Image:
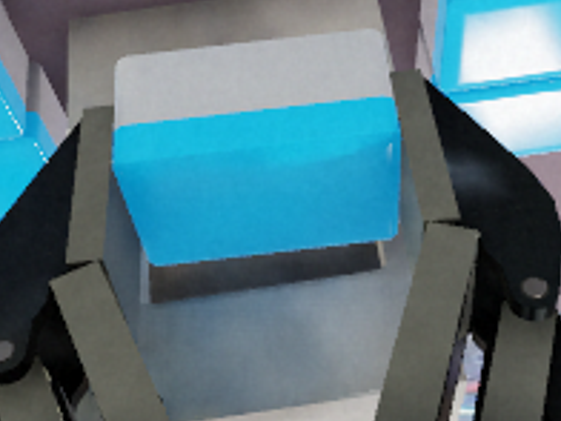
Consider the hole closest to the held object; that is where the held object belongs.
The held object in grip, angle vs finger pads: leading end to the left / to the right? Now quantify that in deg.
0 deg
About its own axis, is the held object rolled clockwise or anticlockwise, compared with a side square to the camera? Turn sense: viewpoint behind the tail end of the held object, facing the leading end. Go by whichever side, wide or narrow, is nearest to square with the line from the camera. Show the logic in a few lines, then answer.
Across its leading end, its midline runs from [151, 215] to [388, 188]
Square to the camera, that would run from [151, 221] to [386, 182]
So it's rolled about 4° clockwise
Answer: clockwise
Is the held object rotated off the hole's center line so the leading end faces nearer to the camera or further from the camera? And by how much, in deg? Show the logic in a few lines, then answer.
Leading end at [269, 201]
30 mm back along its center line: [255, 113]
If it were straight, that would be at [254, 121]
The difference has a component of 7.7 px further from the camera
At about 4.34 px/mm, that's 7.7 / 4.34 = 1.8 mm
Its tail end leans asin(1.8 / 30) = 3° that way, so its leading end points nearer to the camera
Answer: nearer, 3 deg
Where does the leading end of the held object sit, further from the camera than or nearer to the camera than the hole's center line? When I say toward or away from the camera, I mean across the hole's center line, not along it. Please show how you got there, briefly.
Leading end at [269, 201], hole at [256, 228]
Gap along the axis ≈ 8.4 mm
Pushed straight in, it lands at [273, 220]
Its miss has a component of 4.3 px further from the camera
Scale that way ≈ 3.97 px/mm
Offset = 4.3 / 3.97 = 1.1 mm
Answer: further
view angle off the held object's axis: 34 deg
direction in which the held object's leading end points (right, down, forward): [0.07, 0.60, 0.80]
